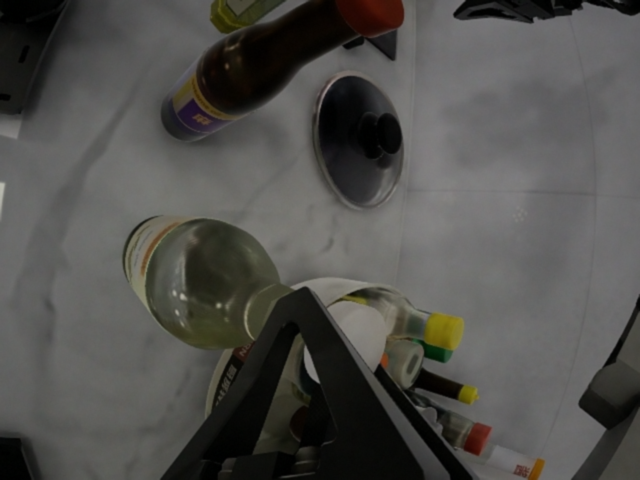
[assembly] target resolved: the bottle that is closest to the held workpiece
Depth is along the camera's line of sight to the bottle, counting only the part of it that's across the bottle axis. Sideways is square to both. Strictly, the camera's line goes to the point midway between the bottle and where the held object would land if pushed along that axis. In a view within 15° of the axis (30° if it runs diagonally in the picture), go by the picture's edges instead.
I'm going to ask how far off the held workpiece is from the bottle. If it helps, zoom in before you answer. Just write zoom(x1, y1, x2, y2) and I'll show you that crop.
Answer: zoom(230, 210, 410, 390)
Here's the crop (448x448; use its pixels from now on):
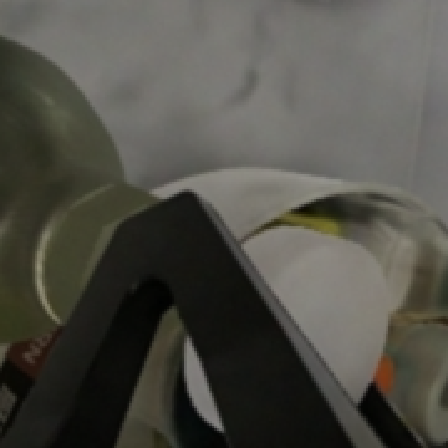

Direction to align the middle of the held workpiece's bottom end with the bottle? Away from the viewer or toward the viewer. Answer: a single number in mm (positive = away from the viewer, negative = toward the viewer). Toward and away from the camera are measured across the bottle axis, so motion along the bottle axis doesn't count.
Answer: -8.0

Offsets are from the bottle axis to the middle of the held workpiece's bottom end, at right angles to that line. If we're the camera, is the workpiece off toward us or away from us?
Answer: away from us

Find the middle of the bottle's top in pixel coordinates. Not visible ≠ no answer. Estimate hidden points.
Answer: (142, 275)

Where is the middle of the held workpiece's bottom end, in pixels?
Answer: (262, 329)

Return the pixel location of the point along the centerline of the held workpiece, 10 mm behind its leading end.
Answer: (315, 350)

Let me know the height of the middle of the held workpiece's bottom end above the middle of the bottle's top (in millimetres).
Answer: 19.3 mm

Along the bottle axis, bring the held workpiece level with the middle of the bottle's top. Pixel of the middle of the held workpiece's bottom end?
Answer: (176, 292)

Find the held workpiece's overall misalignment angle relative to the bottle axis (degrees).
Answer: 0°
